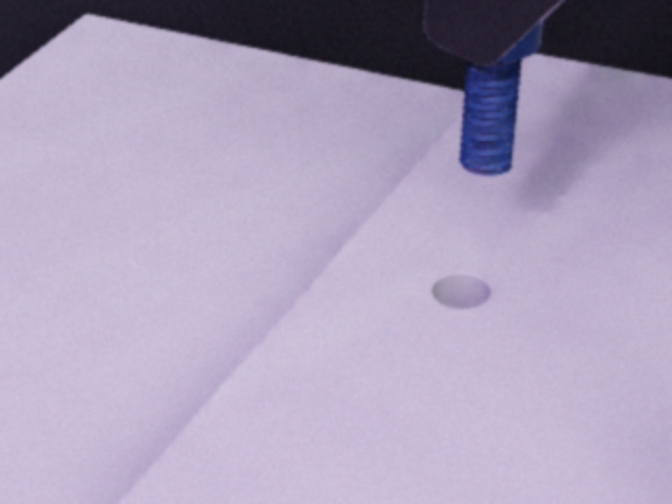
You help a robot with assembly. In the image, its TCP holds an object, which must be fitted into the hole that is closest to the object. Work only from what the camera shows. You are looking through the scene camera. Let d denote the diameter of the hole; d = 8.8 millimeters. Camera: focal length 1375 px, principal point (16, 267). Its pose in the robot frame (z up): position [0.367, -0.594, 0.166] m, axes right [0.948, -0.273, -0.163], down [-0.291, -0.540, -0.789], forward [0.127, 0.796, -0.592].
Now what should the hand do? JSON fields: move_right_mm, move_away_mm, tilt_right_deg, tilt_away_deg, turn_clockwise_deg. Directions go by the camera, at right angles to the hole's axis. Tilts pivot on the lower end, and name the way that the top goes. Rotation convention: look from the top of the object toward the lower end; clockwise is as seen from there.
{"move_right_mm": -2.8, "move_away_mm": -7.1, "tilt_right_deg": -2, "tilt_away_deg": -6, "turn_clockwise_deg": 0}
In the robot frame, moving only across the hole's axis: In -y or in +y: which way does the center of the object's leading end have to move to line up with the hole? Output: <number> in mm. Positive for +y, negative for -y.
-4.5
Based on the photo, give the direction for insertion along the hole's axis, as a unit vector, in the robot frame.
[0.00, 0.00, -1.00]
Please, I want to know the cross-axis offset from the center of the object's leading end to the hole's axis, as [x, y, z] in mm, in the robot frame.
[-6.1, -4.5, 0.0]
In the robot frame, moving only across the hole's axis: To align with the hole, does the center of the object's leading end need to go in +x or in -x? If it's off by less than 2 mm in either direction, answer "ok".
-x
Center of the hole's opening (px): (461, 290)
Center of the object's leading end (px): (484, 164)
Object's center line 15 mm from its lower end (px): (492, 76)
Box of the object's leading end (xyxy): [458, 152, 511, 176]
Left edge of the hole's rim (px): (432, 289)
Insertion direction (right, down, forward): [0.16, 0.79, 0.59]
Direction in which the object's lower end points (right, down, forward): [0.10, 0.84, 0.53]
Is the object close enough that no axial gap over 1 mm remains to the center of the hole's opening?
No
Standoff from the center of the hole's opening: 19.8 mm
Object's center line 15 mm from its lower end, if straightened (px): (488, 80)
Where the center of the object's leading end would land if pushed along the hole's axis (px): (480, 264)
